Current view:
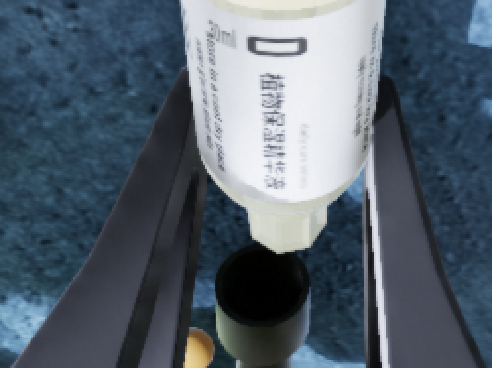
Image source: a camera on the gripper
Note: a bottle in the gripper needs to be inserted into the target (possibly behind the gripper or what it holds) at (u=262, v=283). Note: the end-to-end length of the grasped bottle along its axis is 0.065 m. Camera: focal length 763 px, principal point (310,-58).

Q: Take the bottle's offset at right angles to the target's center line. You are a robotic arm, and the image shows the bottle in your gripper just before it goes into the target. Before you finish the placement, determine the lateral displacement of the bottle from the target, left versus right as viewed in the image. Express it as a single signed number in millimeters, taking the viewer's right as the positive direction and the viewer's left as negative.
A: +4.5 mm
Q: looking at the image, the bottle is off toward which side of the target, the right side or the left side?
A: the right side
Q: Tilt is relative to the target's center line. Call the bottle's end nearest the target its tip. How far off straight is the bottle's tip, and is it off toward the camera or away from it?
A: 7°, away from the camera
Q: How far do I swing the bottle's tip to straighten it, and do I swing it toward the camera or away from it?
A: 7°, toward the camera
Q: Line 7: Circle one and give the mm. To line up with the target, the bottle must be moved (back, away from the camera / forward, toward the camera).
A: Back, away from the camera, 1.7 mm
